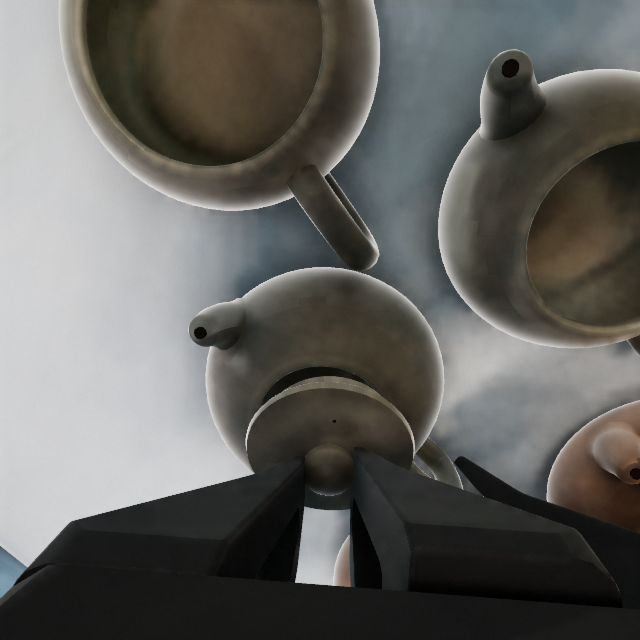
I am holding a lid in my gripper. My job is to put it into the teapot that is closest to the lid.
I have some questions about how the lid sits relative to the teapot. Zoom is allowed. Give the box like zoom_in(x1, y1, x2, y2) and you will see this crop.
zoom_in(210, 320, 480, 590)
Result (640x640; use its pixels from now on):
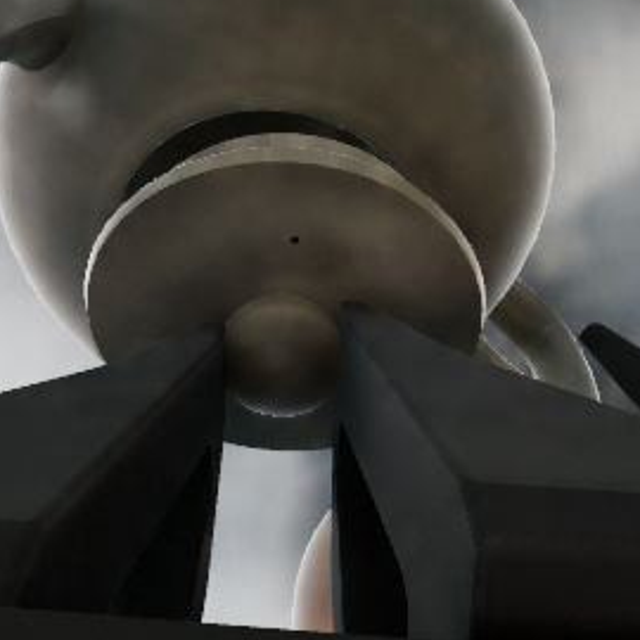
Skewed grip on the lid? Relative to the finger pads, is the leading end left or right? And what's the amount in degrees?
Left, 1°
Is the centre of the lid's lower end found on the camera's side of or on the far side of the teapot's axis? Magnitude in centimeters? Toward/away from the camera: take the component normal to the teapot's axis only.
Camera's side, 0.55 cm
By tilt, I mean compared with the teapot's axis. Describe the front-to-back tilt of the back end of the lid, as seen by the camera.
Leaning away from the camera
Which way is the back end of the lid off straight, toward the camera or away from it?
Away from the camera, by 7°.
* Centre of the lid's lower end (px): (285, 253)
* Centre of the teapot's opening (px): (265, 249)
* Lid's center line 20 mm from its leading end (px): (279, 386)
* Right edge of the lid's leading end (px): (438, 262)
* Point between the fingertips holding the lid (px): (281, 368)
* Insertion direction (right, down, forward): [0.04, -0.39, 0.92]
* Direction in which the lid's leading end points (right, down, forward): [0.05, -0.49, 0.87]
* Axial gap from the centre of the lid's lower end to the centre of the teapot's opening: 0.83 cm
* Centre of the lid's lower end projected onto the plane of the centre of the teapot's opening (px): (287, 213)
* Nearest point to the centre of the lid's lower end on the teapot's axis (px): (263, 290)
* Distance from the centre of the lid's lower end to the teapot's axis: 0.61 cm
